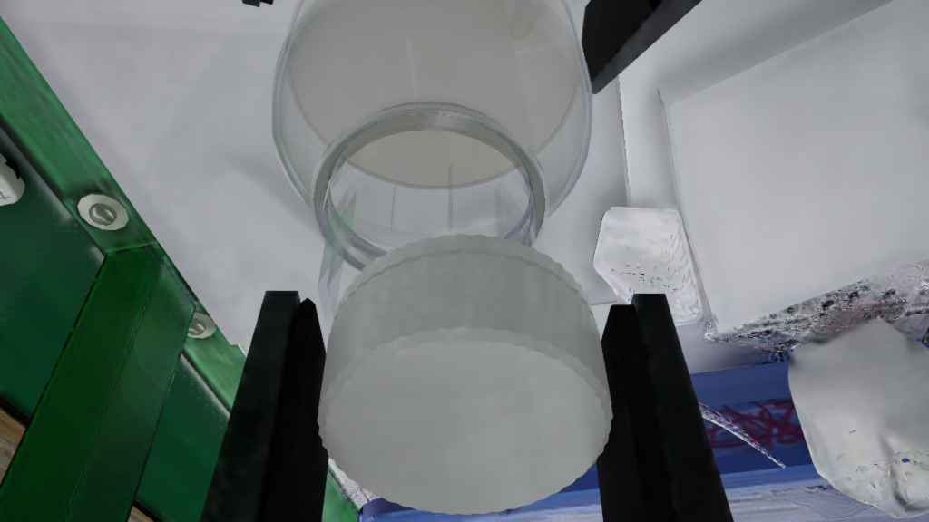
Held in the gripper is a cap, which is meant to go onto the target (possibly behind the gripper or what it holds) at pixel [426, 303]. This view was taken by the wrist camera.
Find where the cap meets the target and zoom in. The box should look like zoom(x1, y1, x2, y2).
zoom(200, 52, 670, 522)
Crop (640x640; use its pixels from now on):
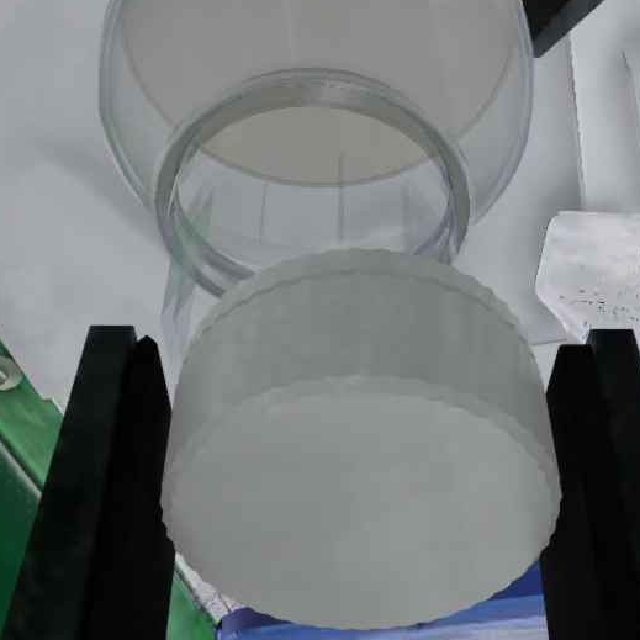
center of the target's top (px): (308, 343)
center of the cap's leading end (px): (359, 385)
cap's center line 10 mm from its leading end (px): (360, 456)
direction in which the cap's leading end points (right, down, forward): [-0.01, -0.64, 0.77]
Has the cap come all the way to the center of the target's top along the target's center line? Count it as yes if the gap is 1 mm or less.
no
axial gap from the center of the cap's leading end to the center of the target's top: 6 mm
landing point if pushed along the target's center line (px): (359, 344)
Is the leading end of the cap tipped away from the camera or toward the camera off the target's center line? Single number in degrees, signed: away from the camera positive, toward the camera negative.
5.1
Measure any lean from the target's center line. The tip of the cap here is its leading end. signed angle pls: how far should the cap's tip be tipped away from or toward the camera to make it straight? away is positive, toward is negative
-5.1°
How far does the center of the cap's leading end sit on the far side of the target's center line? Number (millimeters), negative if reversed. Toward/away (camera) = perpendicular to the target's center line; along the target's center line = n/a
0
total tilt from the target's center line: 5.1°
